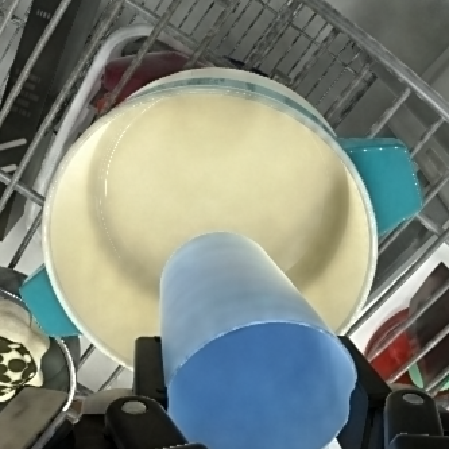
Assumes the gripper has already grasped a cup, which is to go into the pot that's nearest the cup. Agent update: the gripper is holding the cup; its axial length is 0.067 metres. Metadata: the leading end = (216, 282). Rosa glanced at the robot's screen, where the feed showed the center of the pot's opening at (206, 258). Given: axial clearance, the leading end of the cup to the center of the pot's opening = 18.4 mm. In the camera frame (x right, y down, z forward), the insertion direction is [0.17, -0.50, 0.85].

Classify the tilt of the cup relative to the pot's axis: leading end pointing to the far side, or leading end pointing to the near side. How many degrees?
5° to the far side

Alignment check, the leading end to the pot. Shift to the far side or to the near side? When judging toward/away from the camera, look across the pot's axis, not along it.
far side

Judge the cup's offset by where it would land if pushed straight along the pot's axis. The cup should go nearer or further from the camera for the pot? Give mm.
Further, 1.7 mm.

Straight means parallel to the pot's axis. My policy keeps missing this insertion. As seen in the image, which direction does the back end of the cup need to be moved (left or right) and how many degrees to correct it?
Left, 13 degrees

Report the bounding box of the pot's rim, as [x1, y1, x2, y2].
[46, 95, 371, 386]

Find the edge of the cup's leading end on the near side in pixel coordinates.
(224, 229)

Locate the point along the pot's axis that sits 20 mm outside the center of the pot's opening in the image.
(200, 286)

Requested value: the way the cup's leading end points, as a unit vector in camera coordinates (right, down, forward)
[-0.07, -0.45, 0.89]

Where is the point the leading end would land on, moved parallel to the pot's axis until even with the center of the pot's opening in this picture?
(220, 256)

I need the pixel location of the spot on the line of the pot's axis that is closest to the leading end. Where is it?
(201, 284)
